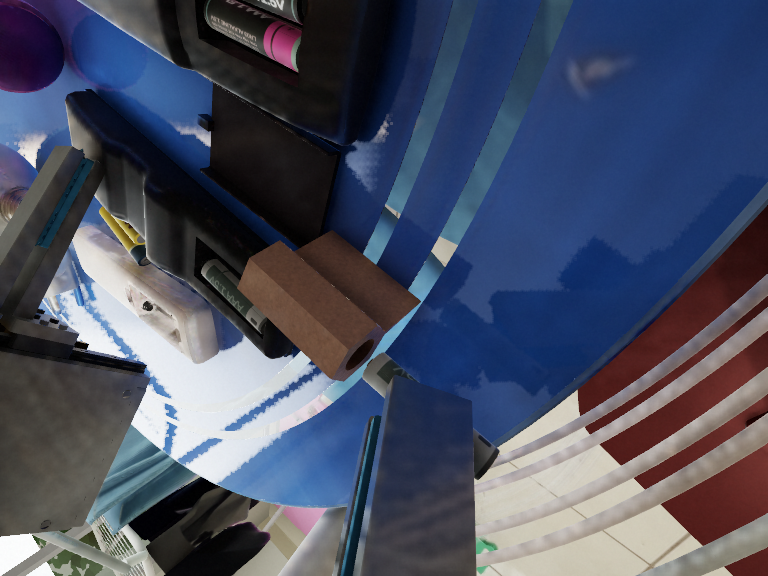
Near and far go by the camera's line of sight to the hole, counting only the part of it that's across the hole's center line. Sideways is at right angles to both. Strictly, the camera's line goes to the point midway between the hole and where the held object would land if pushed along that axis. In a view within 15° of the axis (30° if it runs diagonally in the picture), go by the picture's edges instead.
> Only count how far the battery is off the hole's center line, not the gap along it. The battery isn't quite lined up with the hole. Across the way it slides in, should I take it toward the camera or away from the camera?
toward

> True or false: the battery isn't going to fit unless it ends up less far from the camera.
True

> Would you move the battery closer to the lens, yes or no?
Yes
